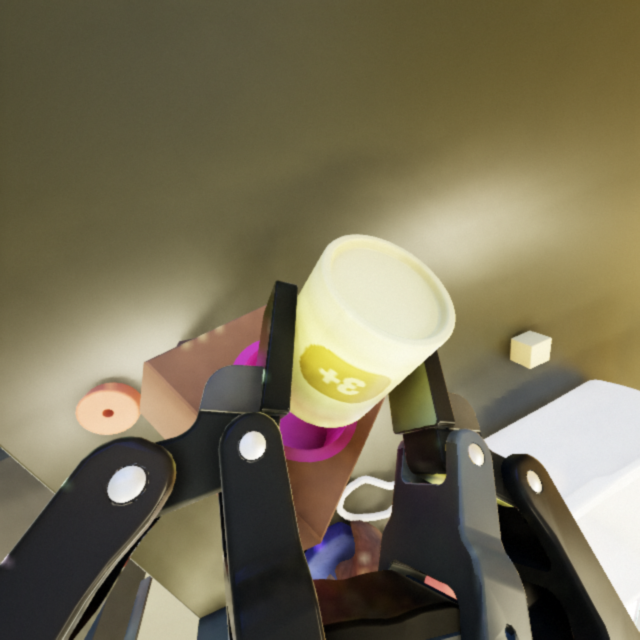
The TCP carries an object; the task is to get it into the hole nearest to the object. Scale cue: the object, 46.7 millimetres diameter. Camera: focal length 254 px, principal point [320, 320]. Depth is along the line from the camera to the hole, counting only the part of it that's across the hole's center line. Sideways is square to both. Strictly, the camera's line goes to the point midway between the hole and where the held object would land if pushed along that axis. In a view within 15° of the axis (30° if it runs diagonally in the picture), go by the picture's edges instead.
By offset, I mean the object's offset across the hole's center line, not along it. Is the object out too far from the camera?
Yes
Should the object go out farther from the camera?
No
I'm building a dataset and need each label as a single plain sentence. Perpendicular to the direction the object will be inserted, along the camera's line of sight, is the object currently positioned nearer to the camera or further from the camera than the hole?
It is positioned further from the camera.
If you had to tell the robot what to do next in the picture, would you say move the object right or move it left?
I'd say move it left.
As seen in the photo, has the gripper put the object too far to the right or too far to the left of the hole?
It has put it too far to the right.
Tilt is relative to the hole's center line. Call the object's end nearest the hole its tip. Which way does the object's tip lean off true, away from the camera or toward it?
Away
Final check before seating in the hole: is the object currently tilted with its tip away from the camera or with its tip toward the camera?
It is tilted with its tip 14.4° away from the camera.
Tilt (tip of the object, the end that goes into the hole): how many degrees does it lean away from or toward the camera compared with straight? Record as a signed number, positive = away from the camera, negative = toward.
14.4°
